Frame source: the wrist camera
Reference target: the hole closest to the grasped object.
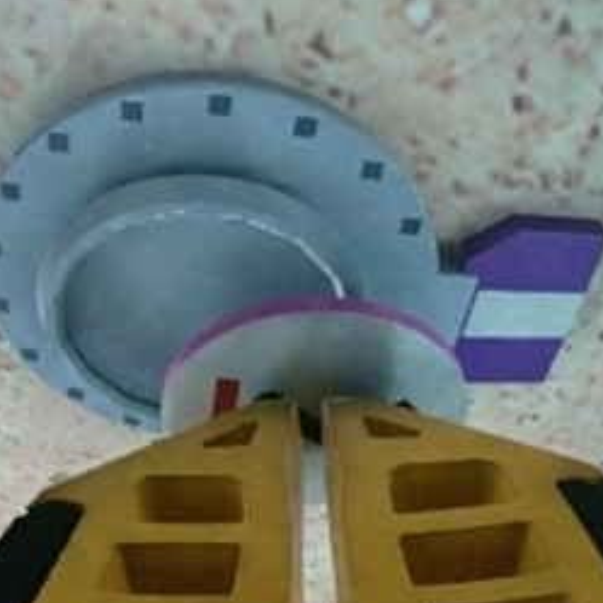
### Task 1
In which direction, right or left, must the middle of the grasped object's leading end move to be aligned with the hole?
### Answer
left
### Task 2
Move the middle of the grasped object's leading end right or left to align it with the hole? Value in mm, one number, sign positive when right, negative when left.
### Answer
-15.5
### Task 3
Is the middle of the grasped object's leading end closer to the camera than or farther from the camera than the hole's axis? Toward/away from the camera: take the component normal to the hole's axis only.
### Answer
farther
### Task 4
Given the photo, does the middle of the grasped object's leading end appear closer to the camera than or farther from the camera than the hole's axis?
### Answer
farther
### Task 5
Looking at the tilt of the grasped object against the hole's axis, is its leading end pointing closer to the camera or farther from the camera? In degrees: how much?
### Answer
farther, 0.4°
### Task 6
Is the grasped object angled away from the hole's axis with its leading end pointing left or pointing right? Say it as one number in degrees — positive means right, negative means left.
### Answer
+0.8
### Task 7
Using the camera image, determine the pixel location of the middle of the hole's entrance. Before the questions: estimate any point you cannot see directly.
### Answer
(201, 333)
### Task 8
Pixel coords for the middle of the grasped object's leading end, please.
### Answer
(314, 405)
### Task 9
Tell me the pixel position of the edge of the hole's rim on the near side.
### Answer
(193, 214)
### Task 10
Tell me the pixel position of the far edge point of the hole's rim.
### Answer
(208, 424)
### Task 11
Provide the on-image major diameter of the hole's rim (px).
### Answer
289 px
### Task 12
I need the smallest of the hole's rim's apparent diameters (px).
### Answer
206 px
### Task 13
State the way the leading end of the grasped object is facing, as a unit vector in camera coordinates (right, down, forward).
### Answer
[-0.04, -0.49, 0.87]
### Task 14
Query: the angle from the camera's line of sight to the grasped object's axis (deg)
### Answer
49.8°
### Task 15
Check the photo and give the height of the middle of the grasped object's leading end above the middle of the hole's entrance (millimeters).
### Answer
13.1 mm
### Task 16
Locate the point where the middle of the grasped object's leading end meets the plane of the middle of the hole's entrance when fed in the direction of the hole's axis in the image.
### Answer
(308, 337)
